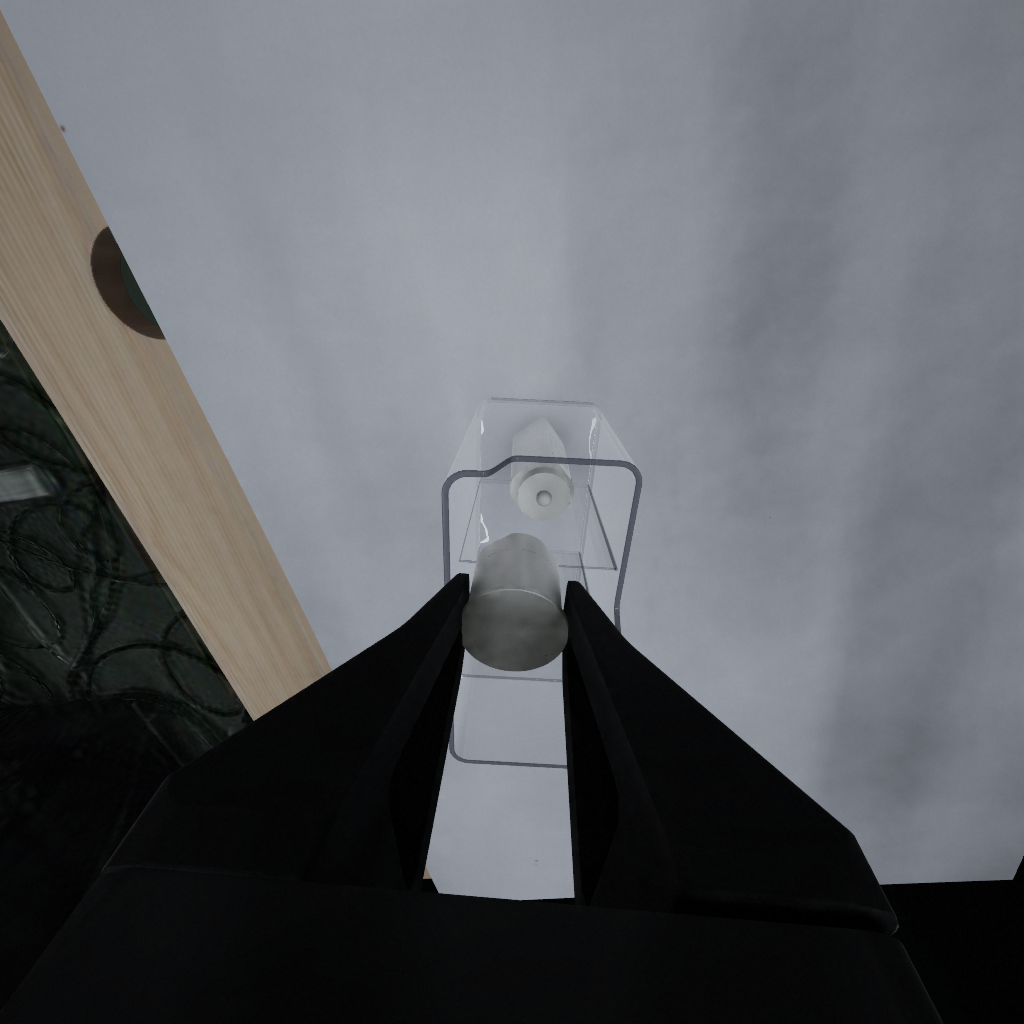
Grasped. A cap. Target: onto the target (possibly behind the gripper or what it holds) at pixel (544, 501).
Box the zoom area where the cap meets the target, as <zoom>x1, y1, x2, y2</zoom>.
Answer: <zoom>430, 460, 630, 660</zoom>
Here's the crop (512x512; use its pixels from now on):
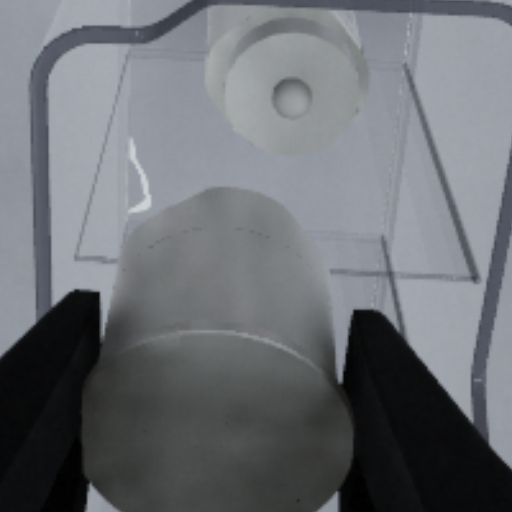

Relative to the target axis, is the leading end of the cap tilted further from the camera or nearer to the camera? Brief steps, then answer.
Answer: Leading end at (223, 276)
20 mm back along its center line: (215, 398)
If it were straight, that would be at (219, 390)
The difference has a component of 8.1 px further from the camera
At about 8.07 px/mm, that's 8.1 / 8.07 = 1.0 mm
Its rear end leans asin(1.0 / 20) = 3° that way, so its leading end points nearer to the camera
Final answer: Nearer

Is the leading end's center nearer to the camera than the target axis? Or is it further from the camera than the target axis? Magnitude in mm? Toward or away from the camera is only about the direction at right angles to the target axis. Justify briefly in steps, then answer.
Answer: Leading end at (223, 276), target at (292, 107)
Gap along the axis ≈ 34.2 mm
Pushed straight on, it lands at (228, 141)
Its miss has a component of 33.2 px further from the camera
Scale that way ≈ 6.43 px/mm
Offset = 33.2 / 6.43 = 5.2 mm
Final answer: Further, 5.2 mm

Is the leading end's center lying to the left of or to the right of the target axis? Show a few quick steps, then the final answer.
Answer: Leading end at (223, 276), target at (292, 107)
Gap along the axis ≈ 34.2 mm
Pushed straight on, it lands at (228, 141)
Its miss has a component of 64.2 px to the left
Scale that way ≈ 7.16 px/mm
Offset = 64.2 / 7.16 = 9.0 mm
Final answer: Left
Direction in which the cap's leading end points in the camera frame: [0.05, -0.49, 0.87]
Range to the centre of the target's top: 15.8 cm
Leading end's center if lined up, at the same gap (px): (302, 236)
